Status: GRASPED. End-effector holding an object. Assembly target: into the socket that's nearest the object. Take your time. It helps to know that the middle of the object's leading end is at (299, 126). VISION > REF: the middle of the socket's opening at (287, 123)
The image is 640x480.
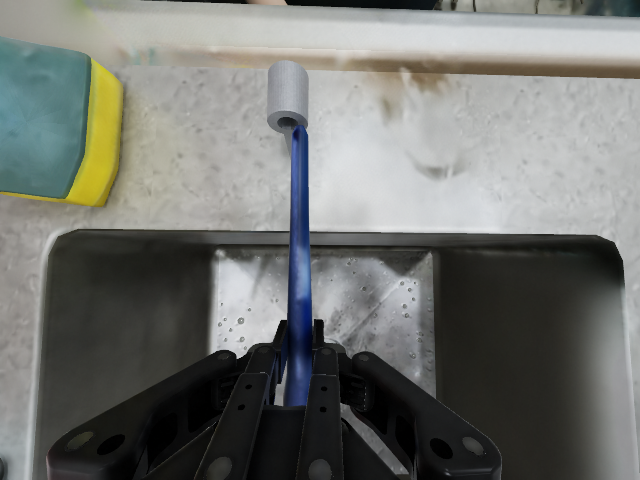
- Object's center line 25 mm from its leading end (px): (299, 171)
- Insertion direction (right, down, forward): [0.01, -1.00, 0.06]
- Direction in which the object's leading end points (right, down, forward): [0.01, -0.99, -0.17]
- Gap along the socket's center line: 2 mm
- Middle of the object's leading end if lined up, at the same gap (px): (287, 126)
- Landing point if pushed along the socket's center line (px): (299, 123)
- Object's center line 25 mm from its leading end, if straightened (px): (299, 169)
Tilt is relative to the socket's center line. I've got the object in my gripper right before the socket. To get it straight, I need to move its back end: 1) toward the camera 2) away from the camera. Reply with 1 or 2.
1
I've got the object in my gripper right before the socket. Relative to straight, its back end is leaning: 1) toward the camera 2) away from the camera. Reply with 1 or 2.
2
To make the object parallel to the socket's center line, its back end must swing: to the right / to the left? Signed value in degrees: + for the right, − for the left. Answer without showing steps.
-1
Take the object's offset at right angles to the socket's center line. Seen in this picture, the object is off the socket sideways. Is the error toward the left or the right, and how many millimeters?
Toward the right, 7 mm
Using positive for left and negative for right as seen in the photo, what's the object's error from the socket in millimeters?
-7 mm
